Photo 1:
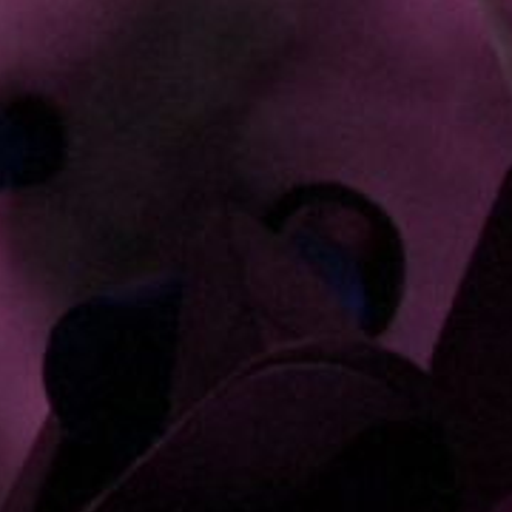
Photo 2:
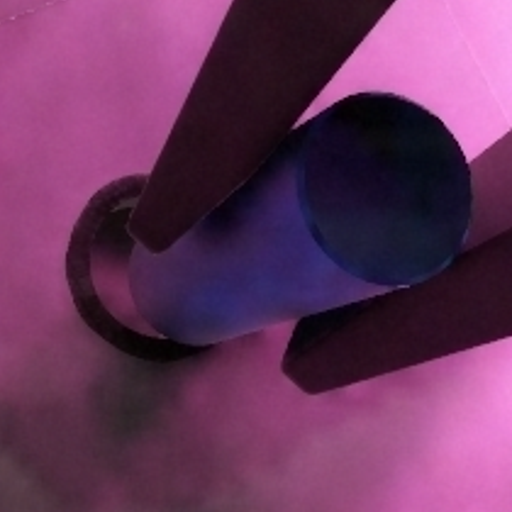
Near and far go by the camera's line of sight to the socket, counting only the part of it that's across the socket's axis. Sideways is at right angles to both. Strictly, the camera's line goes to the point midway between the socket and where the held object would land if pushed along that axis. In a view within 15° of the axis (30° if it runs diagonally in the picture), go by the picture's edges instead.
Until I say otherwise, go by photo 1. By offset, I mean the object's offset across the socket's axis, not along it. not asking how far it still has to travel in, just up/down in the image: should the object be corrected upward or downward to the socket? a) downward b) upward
b
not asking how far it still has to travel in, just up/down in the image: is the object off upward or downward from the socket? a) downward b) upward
a
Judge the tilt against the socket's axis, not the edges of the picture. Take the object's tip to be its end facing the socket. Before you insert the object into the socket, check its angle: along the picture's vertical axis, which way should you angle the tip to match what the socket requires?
Up
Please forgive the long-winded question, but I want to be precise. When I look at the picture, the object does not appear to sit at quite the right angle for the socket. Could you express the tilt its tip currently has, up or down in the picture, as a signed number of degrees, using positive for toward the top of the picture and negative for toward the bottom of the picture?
-2°
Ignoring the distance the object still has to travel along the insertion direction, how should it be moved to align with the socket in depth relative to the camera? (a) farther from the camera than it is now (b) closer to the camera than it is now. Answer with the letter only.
b
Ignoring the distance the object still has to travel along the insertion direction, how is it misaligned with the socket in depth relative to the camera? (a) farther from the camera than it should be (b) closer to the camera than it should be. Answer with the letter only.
a
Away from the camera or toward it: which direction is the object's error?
Away from the camera.
